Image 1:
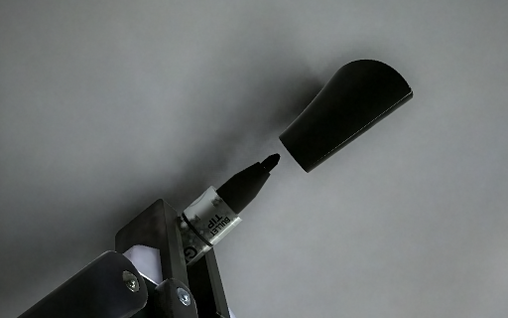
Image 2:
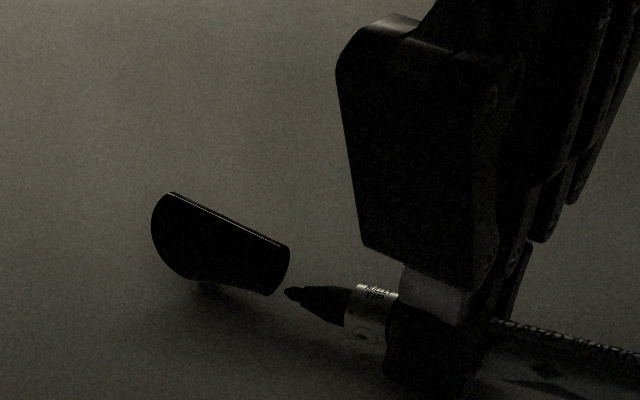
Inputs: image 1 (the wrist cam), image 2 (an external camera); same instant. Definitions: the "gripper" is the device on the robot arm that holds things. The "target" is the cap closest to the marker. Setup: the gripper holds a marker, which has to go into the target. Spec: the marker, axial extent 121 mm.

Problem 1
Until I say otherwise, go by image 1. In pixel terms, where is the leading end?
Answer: (279, 154)

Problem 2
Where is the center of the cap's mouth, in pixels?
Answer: (293, 154)

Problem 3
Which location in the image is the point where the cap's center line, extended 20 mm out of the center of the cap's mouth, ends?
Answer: (246, 192)

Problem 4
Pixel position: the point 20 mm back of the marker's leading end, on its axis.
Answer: (235, 194)

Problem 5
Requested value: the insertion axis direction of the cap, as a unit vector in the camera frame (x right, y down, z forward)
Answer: [0.77, -0.62, -0.16]

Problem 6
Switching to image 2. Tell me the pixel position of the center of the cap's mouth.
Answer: (275, 270)

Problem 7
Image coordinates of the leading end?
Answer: (284, 290)

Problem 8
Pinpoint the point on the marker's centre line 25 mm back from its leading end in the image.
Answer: (361, 311)

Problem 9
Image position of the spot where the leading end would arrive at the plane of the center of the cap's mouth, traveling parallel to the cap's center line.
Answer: (272, 285)

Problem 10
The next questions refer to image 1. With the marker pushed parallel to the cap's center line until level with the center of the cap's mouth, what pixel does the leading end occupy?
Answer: (288, 147)

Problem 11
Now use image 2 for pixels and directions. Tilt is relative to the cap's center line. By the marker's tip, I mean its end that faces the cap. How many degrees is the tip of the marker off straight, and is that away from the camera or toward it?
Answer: 8.7°, away from the camera

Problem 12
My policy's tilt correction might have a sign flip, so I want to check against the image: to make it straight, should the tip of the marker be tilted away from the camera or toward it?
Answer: The tip should be tilted toward the camera.

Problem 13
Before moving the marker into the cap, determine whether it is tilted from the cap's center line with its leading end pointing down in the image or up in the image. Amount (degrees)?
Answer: Down, 7.6°

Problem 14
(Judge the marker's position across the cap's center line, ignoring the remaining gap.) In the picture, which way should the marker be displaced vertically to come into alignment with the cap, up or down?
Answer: Up

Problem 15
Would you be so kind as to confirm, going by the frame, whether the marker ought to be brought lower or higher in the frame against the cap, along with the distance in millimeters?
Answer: Higher, 4.2 mm

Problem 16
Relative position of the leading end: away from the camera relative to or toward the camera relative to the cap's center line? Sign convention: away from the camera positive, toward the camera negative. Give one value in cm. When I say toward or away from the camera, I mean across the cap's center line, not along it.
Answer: 0.25

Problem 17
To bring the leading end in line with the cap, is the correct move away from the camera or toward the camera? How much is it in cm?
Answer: Toward, 0.25 cm

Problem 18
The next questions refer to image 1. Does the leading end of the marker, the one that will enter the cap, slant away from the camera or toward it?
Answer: away

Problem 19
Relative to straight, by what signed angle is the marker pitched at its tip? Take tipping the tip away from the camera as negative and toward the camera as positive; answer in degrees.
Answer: -10.9°
